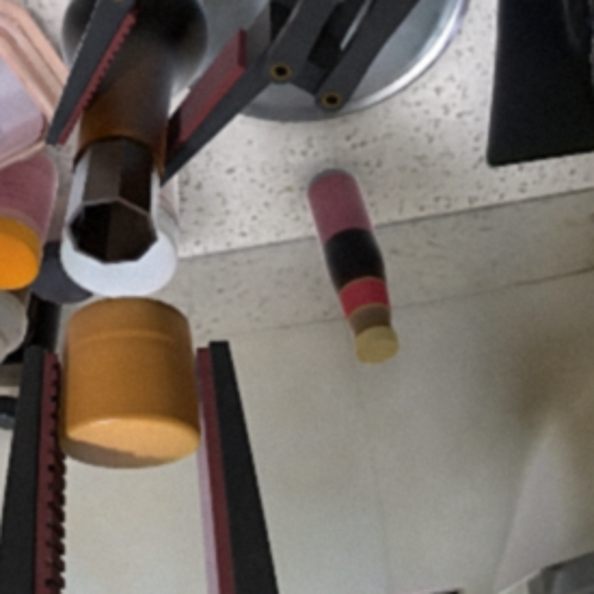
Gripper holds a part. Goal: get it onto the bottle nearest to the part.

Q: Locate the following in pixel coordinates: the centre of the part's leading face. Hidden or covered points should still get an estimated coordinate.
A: [127, 332]

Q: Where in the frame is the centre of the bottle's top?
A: [110, 233]

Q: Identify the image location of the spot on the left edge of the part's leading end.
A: [63, 330]

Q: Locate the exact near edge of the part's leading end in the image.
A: [132, 295]

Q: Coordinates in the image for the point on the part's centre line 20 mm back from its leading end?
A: [128, 401]

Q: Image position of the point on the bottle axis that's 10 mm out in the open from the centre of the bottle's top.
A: [108, 257]

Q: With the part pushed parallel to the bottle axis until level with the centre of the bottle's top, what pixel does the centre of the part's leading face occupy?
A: [133, 239]

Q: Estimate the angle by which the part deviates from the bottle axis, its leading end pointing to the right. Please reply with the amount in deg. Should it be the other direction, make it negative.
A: -5

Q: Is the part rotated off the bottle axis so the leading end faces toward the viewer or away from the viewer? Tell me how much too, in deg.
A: toward, 4°

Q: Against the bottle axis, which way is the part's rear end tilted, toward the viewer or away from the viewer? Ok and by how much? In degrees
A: away, 4°
